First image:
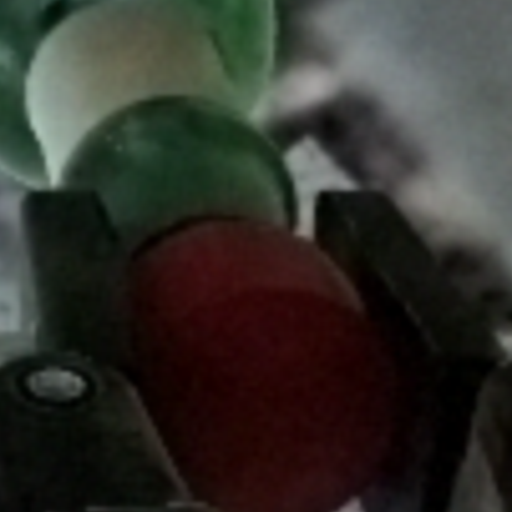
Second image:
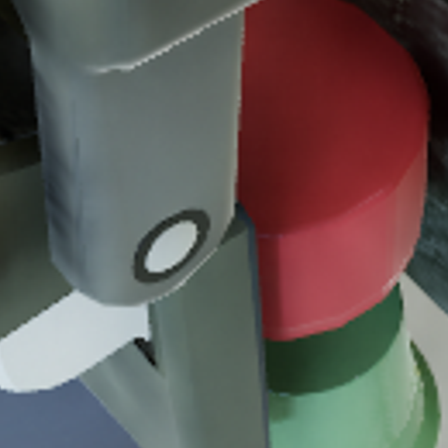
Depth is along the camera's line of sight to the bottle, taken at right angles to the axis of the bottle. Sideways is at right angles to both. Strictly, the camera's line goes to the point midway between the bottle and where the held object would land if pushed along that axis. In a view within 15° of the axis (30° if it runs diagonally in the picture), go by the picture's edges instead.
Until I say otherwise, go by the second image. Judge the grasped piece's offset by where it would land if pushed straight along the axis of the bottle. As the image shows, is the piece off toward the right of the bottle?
No
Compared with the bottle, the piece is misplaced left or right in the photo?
Left
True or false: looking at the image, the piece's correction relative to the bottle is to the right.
True
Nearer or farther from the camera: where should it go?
nearer
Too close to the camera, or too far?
Too far.
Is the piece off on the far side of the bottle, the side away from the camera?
Yes
